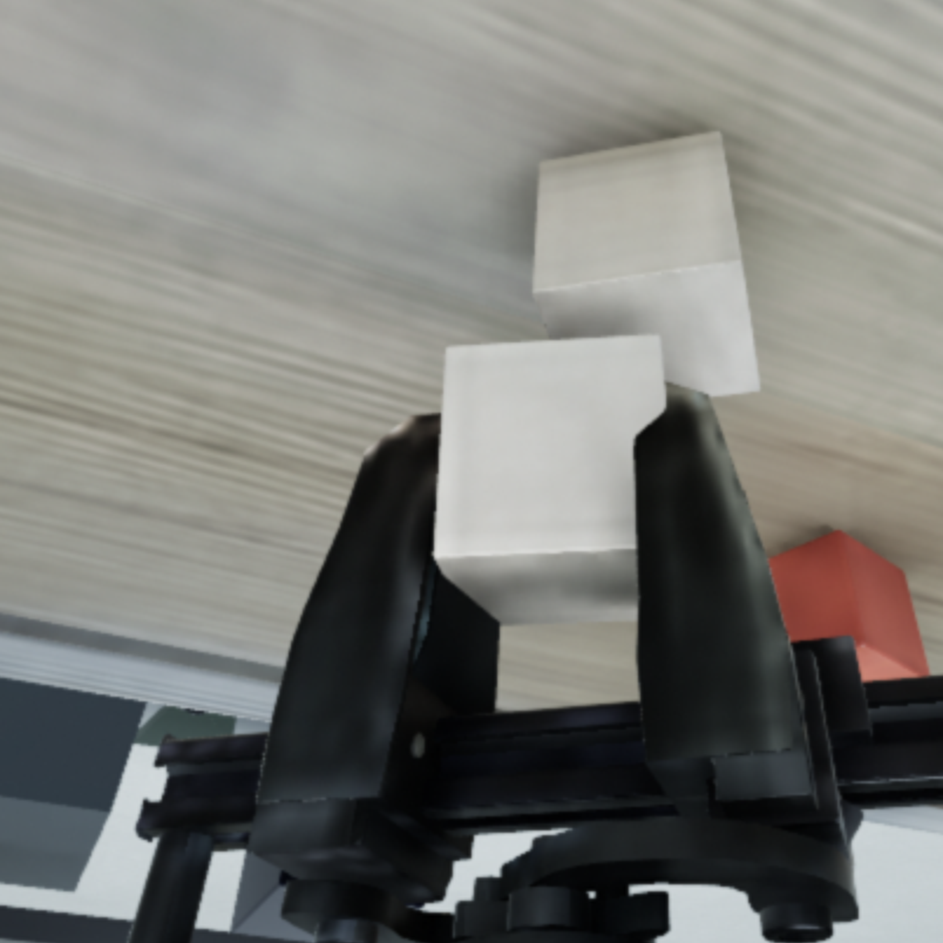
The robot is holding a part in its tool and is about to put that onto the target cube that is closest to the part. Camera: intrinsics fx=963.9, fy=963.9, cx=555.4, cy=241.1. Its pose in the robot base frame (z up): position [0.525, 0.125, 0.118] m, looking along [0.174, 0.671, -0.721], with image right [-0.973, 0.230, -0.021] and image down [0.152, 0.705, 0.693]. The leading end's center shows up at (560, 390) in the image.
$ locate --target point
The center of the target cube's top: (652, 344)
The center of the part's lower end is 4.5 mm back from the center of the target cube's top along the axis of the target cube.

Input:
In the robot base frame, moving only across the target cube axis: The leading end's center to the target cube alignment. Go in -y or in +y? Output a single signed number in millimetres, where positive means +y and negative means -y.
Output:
-1.9
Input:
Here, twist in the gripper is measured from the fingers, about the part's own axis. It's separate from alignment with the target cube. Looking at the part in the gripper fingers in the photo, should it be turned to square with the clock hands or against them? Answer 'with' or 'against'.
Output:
against
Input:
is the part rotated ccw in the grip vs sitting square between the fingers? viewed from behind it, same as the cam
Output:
no
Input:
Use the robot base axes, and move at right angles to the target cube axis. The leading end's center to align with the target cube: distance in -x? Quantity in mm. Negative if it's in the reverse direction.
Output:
13.8
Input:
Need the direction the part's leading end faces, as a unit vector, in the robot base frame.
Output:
[0.00, -0.16, -0.99]
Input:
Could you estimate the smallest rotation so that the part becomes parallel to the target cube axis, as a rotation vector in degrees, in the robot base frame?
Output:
[9, 0, 0]
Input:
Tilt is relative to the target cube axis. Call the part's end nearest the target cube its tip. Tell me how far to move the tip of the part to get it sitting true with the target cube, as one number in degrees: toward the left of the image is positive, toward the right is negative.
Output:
-2°
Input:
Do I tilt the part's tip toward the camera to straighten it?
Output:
No.
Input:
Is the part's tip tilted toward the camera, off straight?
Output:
Yes.
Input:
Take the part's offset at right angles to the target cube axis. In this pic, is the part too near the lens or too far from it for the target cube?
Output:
Too far
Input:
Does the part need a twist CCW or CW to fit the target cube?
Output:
It needs an 8° twist CCW.
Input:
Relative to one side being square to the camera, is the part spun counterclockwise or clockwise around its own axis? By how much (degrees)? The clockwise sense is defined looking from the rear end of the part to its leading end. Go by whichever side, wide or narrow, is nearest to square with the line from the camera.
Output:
counterclockwise, 4 degrees
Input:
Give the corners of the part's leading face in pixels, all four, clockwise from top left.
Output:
(445, 345), (660, 332), (659, 429), (477, 439)
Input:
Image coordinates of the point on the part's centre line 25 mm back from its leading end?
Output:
(564, 563)
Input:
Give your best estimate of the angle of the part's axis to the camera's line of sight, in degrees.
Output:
62 degrees
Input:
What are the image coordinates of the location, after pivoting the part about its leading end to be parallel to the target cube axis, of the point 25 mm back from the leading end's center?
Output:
(557, 551)
